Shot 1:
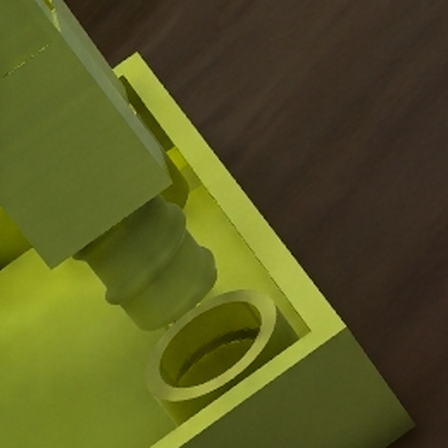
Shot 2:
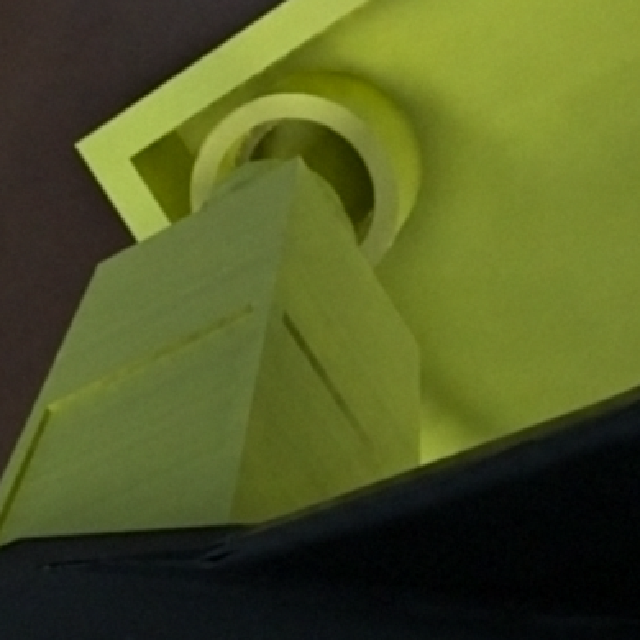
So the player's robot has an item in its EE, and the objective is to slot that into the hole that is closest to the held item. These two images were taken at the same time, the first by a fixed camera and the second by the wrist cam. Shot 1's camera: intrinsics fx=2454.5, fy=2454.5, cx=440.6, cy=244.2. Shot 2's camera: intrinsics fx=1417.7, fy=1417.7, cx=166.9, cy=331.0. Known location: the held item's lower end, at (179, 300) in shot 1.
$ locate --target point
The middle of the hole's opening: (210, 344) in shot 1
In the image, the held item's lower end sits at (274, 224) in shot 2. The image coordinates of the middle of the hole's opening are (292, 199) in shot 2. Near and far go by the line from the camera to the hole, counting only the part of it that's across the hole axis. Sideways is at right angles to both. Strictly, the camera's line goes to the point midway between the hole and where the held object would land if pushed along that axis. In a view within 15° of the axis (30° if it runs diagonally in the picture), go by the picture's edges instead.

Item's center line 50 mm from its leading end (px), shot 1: (34, 111)
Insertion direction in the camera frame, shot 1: [0.46, 0.70, 0.54]
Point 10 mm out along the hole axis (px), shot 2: (277, 214)
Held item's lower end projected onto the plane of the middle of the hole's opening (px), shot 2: (293, 204)
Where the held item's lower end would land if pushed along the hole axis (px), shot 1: (210, 341)
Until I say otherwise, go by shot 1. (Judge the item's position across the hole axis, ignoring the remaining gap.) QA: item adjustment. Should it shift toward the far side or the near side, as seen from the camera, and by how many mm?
Near side, 0.7 mm
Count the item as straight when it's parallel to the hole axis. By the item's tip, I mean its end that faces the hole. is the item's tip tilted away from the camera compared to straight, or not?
no
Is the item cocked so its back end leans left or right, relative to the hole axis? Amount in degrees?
Left, 0.7°
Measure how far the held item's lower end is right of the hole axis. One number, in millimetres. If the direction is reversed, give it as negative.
0.4
